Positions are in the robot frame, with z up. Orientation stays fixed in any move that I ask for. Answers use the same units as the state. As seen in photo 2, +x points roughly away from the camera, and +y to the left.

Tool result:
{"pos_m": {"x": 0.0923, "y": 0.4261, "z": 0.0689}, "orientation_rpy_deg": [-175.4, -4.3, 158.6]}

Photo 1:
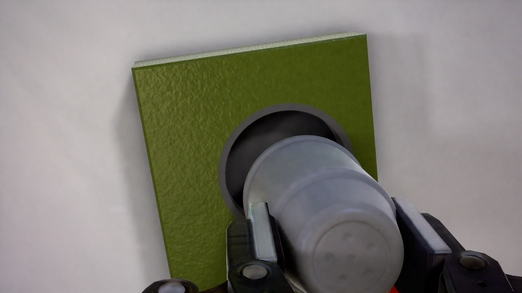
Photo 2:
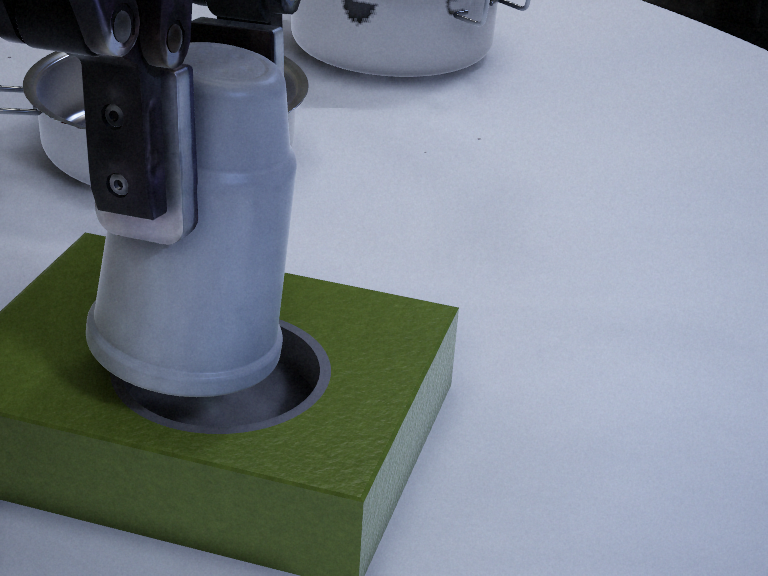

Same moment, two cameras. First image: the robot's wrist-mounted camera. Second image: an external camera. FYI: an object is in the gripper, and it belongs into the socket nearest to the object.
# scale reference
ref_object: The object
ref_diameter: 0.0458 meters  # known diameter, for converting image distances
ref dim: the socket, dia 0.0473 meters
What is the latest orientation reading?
[-175.4, -4.3, 158.6]

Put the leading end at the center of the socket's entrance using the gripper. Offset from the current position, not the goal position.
{"x": 0.0018, "y": -0.0087, "z": -0.0075}
